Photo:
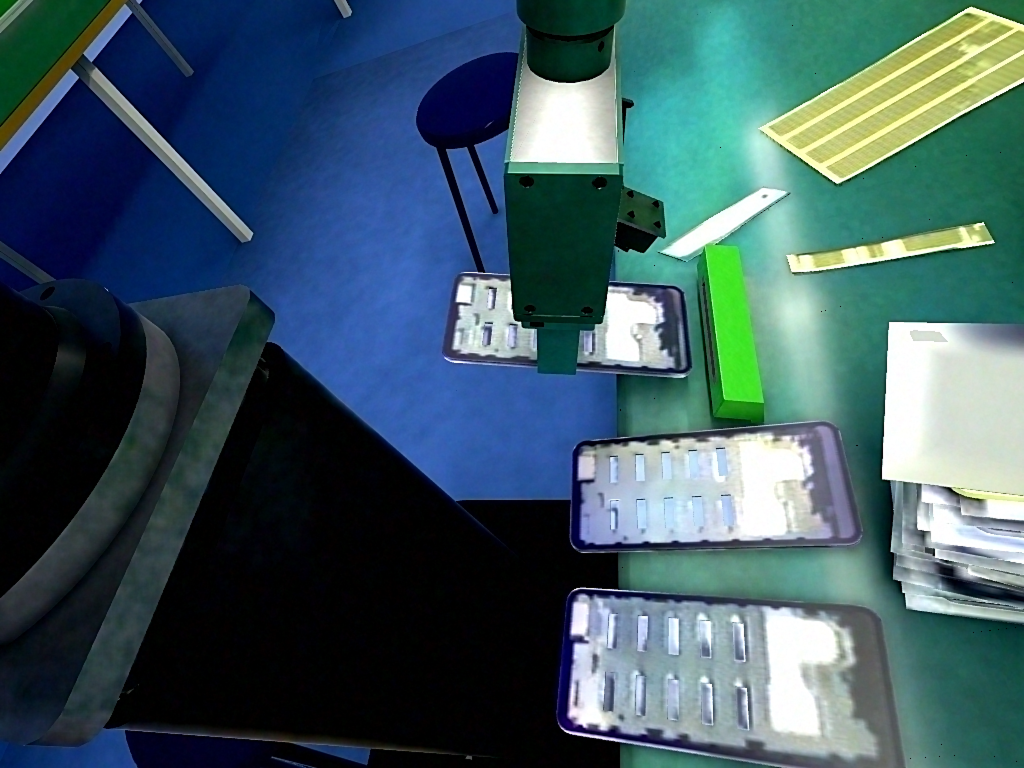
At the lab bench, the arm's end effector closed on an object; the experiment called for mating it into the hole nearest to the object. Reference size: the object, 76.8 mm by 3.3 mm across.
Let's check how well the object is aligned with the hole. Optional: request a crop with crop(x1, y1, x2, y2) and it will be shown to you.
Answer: crop(380, 180, 830, 630)
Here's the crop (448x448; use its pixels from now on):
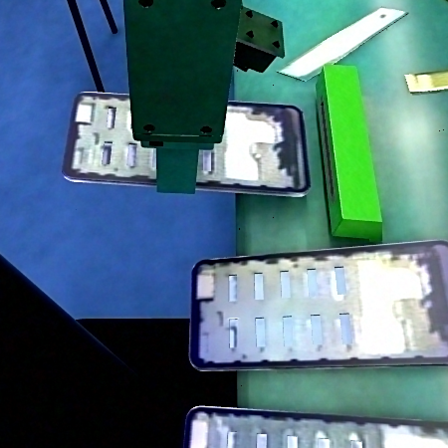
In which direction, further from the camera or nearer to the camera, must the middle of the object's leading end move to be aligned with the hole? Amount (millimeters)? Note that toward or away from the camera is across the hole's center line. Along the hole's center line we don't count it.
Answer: Unclear from this view: somewhere between 9 mm nearer and 1 mm further. A closer look or another angle would help.
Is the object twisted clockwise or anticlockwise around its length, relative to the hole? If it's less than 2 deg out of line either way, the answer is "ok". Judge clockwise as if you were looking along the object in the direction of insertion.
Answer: ok
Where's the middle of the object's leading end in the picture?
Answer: (307, 149)
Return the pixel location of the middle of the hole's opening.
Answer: (326, 146)
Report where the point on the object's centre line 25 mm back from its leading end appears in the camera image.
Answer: (270, 146)
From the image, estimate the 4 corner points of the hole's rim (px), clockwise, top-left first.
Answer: (322, 100), (333, 192), (331, 197), (320, 105)
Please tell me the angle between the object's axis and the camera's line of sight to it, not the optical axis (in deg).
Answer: 76
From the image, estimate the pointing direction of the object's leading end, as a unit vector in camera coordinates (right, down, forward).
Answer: [1.00, 0.07, -0.03]
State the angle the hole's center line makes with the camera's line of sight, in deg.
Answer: 74
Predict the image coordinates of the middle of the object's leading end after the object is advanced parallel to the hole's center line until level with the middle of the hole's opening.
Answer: (326, 150)
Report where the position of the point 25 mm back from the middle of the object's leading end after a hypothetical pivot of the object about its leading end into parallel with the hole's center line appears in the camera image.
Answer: (270, 146)
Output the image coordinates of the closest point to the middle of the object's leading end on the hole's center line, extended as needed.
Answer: (307, 145)
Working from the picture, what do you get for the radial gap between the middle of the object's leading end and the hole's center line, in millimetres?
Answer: 3
